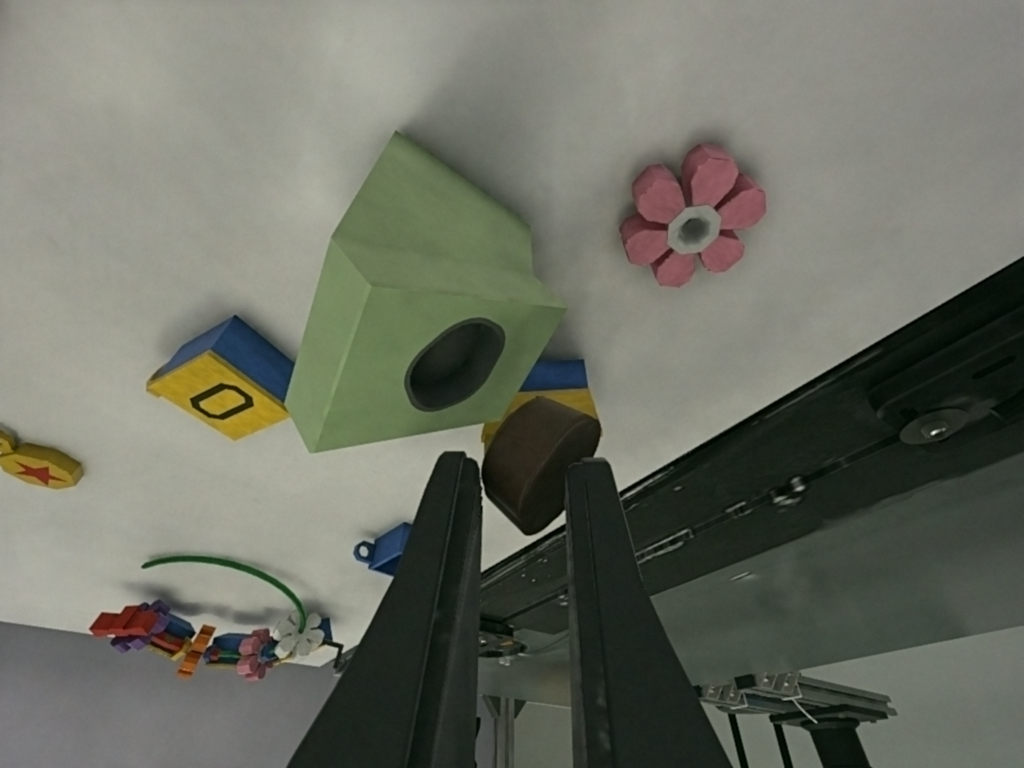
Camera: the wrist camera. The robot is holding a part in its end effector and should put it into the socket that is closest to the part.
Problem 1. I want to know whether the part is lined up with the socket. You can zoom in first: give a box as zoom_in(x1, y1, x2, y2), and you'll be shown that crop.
zoom_in(320, 230, 660, 570)
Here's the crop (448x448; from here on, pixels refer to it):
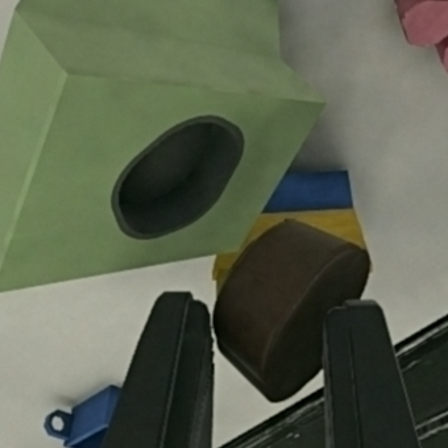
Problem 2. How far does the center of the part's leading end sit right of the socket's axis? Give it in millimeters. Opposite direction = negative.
-1.9
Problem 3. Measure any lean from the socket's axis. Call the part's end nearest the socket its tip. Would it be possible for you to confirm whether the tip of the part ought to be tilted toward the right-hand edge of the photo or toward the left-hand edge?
It ought to be tilted toward the right-hand edge.
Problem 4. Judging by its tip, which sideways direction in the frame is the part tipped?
Left
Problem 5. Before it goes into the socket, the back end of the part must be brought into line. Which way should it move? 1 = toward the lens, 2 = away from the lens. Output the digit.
2
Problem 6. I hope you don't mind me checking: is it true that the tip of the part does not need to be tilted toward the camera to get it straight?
No
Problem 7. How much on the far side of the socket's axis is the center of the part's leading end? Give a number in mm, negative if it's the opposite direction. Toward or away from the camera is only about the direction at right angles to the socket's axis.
-3.8
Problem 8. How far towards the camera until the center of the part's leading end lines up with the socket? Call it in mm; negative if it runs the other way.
-3.8
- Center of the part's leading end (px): (246, 275)
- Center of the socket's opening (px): (180, 181)
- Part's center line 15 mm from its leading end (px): (315, 321)
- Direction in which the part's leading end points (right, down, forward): [-0.74, -0.42, 0.52]
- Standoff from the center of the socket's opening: 26.7 mm
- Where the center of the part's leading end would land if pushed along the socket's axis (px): (165, 178)
